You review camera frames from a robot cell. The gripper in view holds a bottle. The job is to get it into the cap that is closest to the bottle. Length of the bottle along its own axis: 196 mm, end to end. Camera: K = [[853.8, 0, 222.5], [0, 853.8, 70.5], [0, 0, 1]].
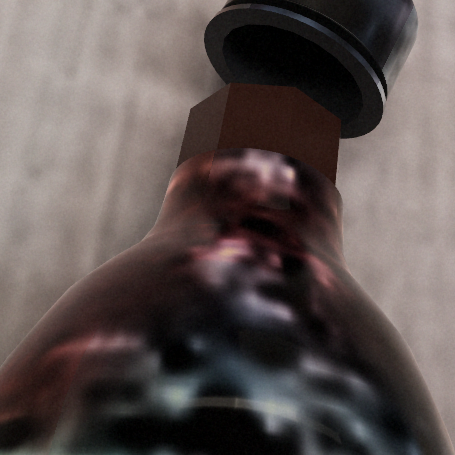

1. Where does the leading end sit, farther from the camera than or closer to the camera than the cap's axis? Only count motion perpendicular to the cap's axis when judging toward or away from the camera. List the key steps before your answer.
Leading end at [266, 132], cap at [290, 77]
Gap along the axis ≈ 7.9 mm
Pushed straight in, it lands at [287, 95]
Its miss has a component of 16.7 px farther from the camera
Scale that way ≈ 3.09 px/mm
Offset = 16.7 / 3.09 = 5.4 mm
Answer: farther

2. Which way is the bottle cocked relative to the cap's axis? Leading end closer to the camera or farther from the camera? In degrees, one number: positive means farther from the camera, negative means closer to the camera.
13

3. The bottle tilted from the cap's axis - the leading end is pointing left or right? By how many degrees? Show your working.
Leading end at [266, 132]
30 mm back along its center line: [239, 306]
If it were straight, that would be at [173, 297]
The difference has a component of 60.5 px right
At about 7.22 px/mm, that's 60.5 / 7.22 = 8.4 mm
Its tail end leans asin(8.4 / 30) = 16° that way, so its leading end points left
Answer: left, 16 degrees
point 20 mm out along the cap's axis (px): [232, 179]
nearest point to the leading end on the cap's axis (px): [268, 116]
